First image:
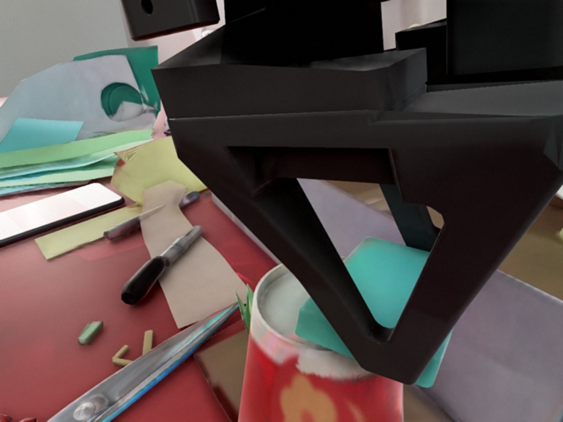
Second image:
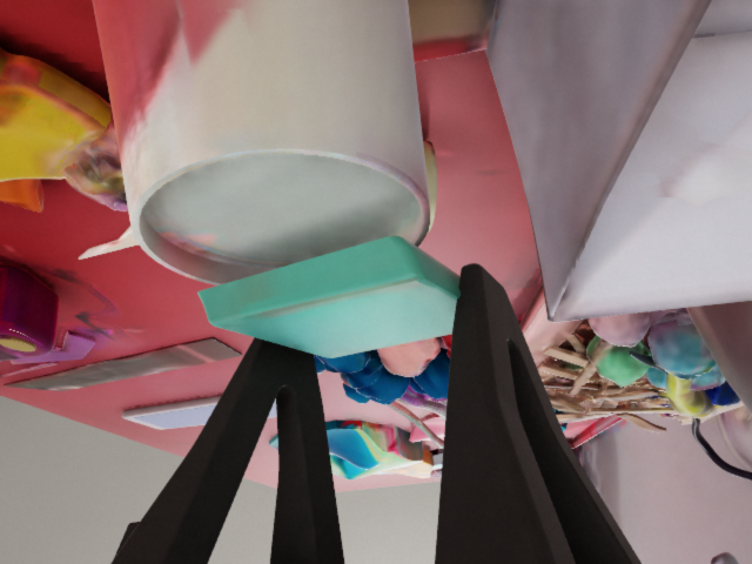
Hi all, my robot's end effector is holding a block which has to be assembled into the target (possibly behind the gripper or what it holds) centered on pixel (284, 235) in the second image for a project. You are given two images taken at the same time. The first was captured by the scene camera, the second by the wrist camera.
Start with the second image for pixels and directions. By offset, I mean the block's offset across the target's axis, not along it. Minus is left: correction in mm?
-11 mm
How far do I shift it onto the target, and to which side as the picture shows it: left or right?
11 mm to the left
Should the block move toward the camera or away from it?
toward
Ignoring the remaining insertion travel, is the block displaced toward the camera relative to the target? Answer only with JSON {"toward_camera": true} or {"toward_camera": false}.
{"toward_camera": false}
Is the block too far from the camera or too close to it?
Too far from the camera, by 19 mm.
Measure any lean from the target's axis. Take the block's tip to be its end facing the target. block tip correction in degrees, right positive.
-2
